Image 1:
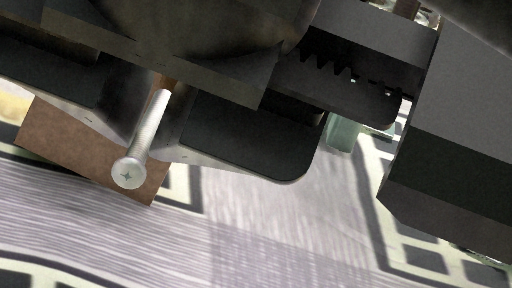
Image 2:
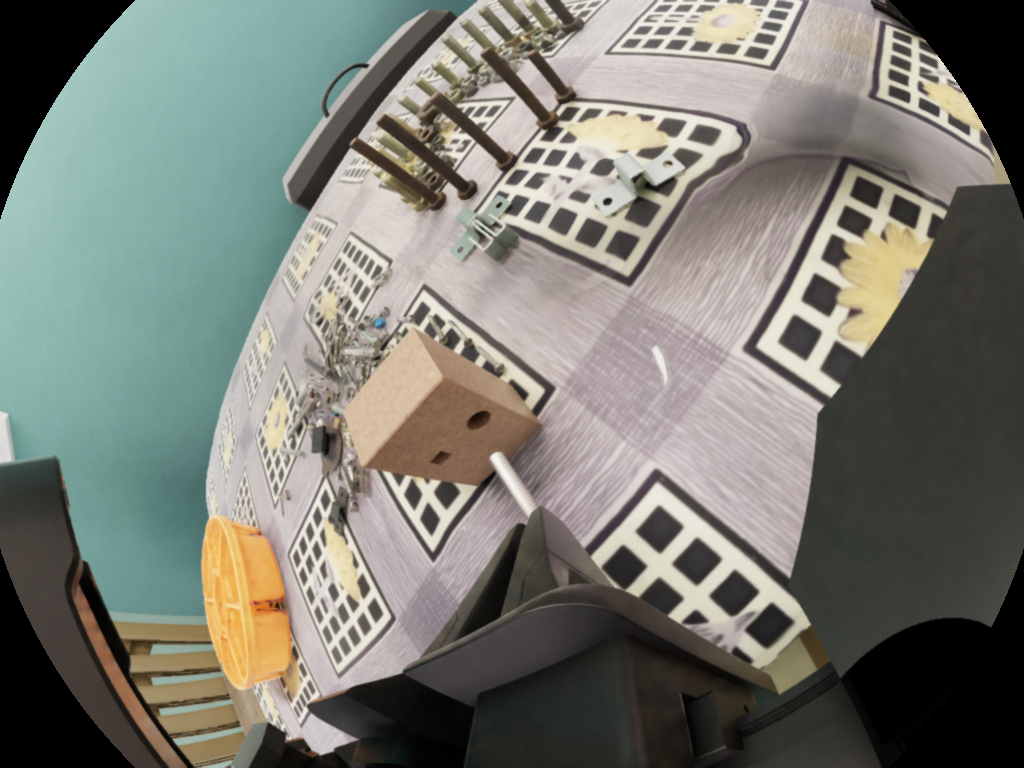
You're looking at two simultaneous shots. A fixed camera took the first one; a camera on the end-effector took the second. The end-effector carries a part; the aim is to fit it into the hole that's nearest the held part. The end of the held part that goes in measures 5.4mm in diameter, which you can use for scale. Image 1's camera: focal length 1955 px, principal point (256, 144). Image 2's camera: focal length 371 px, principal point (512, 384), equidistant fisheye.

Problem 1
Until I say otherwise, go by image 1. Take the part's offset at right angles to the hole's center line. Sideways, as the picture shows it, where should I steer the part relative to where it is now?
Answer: Further right
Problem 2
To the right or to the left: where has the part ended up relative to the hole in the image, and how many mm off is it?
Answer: To the left, 1.9 mm
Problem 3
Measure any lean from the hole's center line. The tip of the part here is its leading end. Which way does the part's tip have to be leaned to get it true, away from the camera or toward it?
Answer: Away
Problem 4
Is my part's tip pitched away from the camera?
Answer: No.
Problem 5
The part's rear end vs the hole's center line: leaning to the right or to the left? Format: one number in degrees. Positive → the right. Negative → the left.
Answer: -2.5
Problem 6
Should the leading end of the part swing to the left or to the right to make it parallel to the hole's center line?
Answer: Left
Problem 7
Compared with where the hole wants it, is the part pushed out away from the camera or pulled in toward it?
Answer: Pulled in
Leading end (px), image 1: (163, 96)
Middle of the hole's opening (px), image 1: (176, 82)
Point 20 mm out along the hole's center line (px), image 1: (167, 108)
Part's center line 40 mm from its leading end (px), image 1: (134, 161)
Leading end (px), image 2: (494, 455)
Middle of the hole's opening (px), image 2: (478, 420)
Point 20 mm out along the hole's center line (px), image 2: (506, 462)
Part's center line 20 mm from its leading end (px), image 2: (526, 503)
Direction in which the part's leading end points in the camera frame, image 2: [-0.53, -0.70, 0.49]
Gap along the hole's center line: 15.1 mm
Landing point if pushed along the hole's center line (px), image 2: (473, 423)
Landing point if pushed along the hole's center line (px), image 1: (170, 77)
